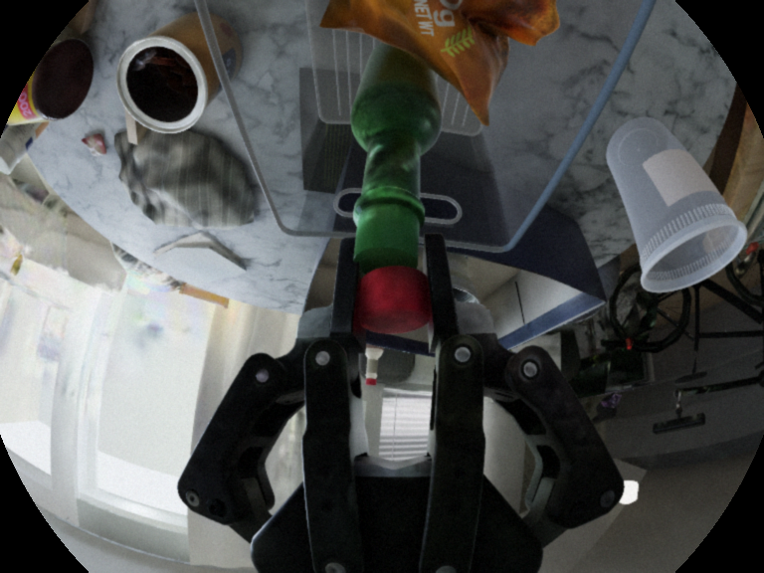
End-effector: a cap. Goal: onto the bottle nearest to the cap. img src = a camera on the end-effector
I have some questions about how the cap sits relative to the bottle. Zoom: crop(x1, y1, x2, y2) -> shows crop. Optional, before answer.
crop(320, 210, 460, 350)
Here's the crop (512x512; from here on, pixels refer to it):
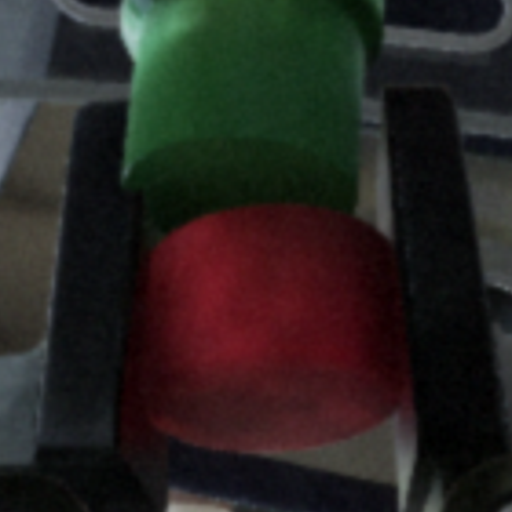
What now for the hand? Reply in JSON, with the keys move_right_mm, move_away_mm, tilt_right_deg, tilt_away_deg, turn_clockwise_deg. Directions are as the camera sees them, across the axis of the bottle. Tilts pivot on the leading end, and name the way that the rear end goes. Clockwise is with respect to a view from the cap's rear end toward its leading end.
{"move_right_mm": -3.4, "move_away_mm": -7.8, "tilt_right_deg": -5, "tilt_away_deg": 6, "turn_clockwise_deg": 0}
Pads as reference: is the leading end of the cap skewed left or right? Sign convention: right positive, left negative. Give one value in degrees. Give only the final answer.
-1
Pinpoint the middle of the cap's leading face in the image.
(271, 273)
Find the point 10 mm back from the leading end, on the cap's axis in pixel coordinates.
(275, 369)
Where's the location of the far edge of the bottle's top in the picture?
(237, 252)
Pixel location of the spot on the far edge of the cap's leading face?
(266, 332)
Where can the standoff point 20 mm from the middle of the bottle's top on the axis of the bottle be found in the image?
(222, 414)
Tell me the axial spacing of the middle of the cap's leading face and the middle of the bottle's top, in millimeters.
3.4 mm
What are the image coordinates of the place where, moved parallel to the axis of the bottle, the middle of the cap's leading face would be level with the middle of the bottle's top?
(273, 241)
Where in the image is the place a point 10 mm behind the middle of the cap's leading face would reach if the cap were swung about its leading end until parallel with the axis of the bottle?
(264, 373)
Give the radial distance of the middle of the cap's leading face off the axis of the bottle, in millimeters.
8.5 mm
